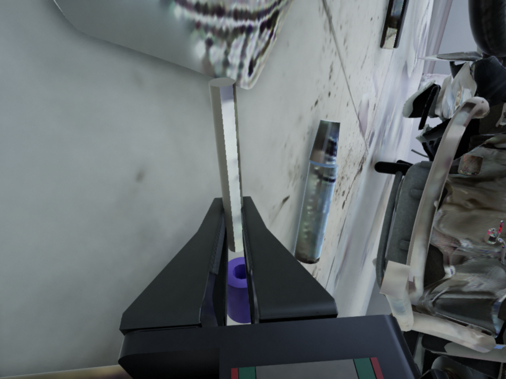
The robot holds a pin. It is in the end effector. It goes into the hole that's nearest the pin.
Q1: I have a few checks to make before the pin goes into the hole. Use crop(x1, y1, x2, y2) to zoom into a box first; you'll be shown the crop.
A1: crop(160, 160, 290, 290)
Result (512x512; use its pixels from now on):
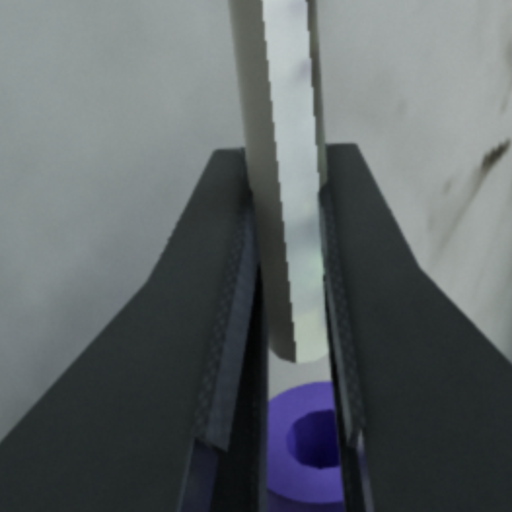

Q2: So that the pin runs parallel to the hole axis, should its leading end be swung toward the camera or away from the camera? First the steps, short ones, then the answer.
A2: Leading end at (301, 335)
30 mm back along its center line: (286, 162)
If it were straight, that would be at (285, 140)
The difference has a component of 19.6 px toward the camera
At about 4.59 px/mm, that's 19.6 / 4.59 = 4.3 mm
Its tail end leans asin(4.3 / 30) = 8° that way, so its leading end points away from the camera
=> toward

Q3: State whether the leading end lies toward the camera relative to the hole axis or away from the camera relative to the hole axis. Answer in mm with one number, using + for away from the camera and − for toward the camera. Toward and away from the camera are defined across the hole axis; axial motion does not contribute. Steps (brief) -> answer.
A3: Leading end at (301, 335), hole at (325, 438)
Gap along the axis ≈ 16.4 mm
Pushed straight in, it lands at (309, 426)
Its miss has a component of 13.5 px away from the camera
Scale that way ≈ 5.4 px/mm
Offset = 13.5 / 5.4 = 2.5 mm
=> 2.5
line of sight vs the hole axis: 44°
